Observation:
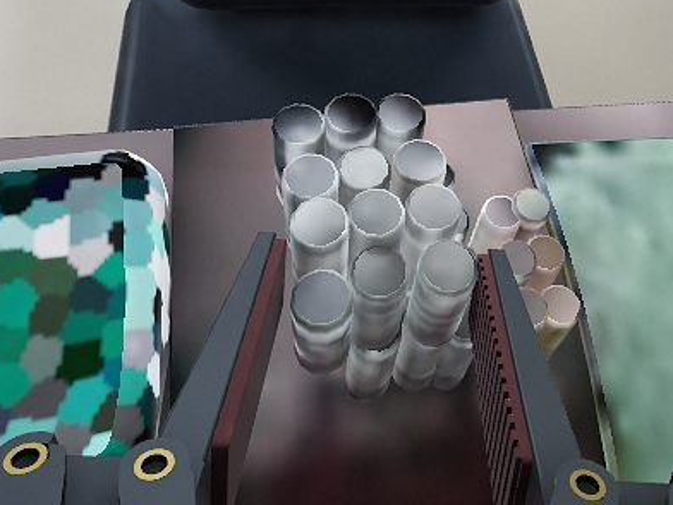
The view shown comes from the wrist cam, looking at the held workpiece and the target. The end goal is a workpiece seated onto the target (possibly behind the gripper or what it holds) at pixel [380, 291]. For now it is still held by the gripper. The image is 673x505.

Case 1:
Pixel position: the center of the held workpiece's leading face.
(364, 255)
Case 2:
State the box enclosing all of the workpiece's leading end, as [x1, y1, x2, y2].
[275, 155, 465, 380]
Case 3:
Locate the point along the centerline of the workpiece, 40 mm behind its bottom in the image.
(370, 192)
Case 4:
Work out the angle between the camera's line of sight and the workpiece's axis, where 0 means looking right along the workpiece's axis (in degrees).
26°
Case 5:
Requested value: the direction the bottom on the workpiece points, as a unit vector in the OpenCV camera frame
[-0.12, 0.62, 0.77]
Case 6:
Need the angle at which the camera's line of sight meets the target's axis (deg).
24°
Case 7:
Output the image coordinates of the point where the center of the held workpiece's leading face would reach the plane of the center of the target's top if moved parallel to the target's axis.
(356, 313)
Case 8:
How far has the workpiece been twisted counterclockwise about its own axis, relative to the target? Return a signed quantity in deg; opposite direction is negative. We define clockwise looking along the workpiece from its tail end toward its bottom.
+1
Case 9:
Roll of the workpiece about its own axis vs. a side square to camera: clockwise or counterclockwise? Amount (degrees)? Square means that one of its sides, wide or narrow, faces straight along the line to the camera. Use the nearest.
counterclockwise, 14°
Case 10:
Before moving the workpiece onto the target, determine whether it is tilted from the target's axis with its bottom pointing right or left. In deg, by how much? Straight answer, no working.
right, 1°
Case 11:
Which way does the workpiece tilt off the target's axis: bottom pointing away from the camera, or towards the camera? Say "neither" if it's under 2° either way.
neither
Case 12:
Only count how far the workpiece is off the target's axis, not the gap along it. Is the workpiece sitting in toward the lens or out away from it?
in
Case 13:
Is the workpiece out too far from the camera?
No
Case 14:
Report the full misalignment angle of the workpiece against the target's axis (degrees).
1°
